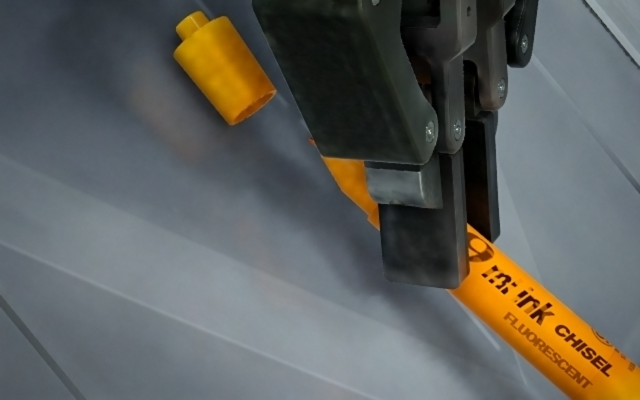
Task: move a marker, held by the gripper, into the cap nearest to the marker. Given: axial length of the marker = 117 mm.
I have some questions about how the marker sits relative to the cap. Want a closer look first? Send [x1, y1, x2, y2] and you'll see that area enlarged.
[200, 20, 380, 200]
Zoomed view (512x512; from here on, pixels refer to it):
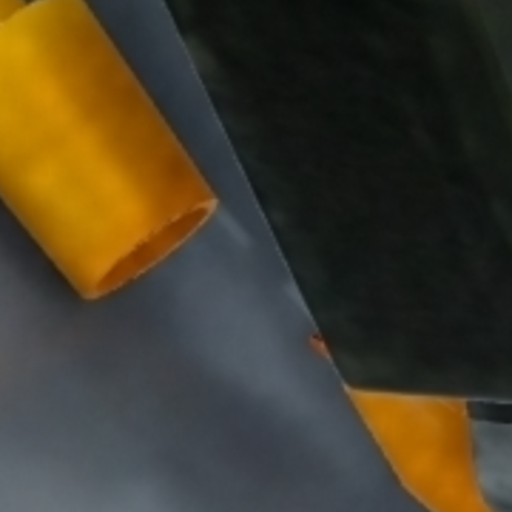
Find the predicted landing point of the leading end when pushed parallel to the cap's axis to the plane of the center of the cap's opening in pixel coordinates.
(222, 193)
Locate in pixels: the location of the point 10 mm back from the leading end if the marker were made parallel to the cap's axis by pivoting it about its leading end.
(384, 410)
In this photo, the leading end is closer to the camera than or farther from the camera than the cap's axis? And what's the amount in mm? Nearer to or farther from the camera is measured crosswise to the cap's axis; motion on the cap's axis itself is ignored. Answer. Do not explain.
closer, 1.5 mm
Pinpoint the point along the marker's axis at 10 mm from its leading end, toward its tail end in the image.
(401, 395)
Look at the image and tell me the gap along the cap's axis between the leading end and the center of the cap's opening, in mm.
16.0 mm
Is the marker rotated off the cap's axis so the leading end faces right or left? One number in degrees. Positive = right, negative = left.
-12
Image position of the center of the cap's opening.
(151, 250)
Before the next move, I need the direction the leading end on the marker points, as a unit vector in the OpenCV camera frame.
[-0.75, -0.65, 0.09]
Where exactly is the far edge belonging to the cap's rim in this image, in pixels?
(158, 258)
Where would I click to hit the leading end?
(321, 326)
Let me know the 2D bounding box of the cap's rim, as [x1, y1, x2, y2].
[94, 206, 208, 293]
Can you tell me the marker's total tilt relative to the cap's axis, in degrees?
12 degrees
